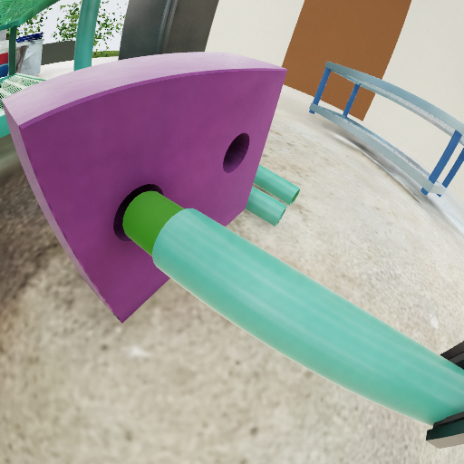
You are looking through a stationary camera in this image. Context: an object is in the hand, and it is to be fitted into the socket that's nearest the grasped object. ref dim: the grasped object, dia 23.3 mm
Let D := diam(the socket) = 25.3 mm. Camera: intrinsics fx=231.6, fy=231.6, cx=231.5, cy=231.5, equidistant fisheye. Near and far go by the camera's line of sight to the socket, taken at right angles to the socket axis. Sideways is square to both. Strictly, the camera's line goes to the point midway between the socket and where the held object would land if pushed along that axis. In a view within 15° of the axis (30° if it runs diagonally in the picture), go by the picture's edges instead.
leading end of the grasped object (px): [142, 214]
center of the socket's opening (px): [140, 213]
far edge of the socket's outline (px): [153, 224]
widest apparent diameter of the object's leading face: 53 px
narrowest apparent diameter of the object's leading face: 32 px
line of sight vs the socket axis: 54 degrees
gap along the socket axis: 2.5 mm
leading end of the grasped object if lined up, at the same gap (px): [144, 216]
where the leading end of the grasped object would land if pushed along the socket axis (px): [138, 211]

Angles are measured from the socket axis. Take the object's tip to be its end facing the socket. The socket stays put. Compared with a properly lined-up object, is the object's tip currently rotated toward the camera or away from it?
The tip is rotated 3° away from the camera.

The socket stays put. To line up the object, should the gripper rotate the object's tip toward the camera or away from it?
Rotate the tip 3° toward the camera.

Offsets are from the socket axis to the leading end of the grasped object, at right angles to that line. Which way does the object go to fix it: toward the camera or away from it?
Away from the camera, 1.7 mm.

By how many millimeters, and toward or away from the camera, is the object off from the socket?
1.7 mm toward the camera.

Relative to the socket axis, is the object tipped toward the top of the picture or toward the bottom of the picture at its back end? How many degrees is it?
2 degrees up
